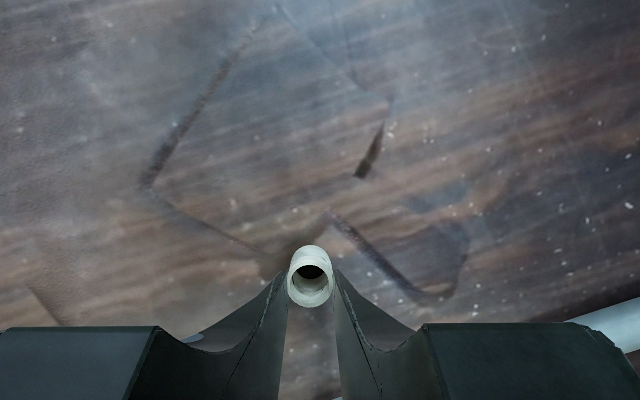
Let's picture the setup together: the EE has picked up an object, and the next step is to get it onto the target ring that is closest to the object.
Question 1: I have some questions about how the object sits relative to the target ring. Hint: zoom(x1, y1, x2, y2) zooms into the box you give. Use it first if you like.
zoom(260, 230, 360, 330)
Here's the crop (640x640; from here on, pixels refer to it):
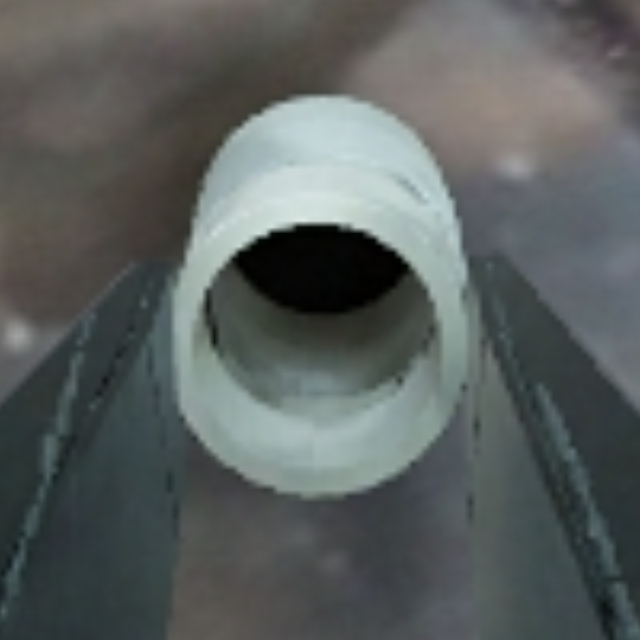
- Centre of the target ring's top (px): (324, 290)
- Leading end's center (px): (321, 304)
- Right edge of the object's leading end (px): (465, 308)
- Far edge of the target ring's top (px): (319, 426)
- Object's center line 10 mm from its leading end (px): (317, 344)
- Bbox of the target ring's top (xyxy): [182, 152, 466, 426]
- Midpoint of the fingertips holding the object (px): (317, 239)
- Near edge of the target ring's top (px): (329, 152)
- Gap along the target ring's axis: 2.0 mm
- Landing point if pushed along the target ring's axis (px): (321, 294)
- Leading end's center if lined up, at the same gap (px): (324, 300)
